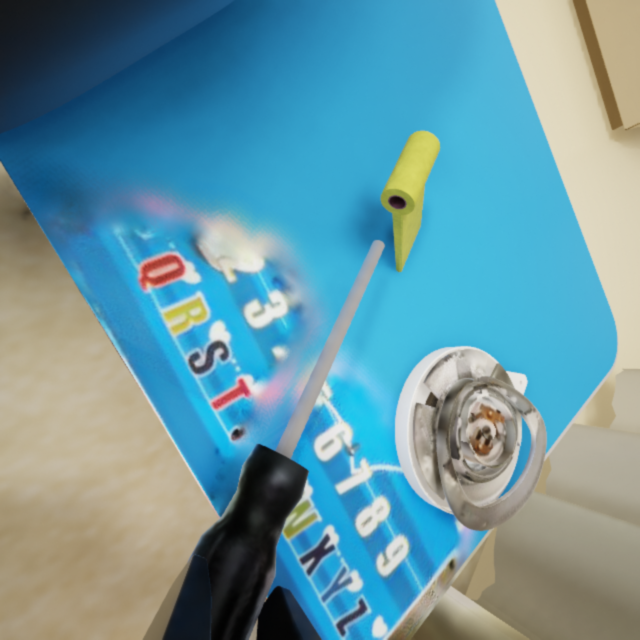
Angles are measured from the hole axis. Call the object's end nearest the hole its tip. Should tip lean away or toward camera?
toward

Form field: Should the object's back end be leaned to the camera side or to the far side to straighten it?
The back end should be leaned 9° to the far side.

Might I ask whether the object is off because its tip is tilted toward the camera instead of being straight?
No

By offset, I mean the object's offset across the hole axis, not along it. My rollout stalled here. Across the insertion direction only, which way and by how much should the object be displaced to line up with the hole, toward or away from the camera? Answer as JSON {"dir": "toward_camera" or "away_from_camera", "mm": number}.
{"dir": "toward_camera", "mm": 6}

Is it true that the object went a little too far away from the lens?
Yes

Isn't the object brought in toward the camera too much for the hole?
No
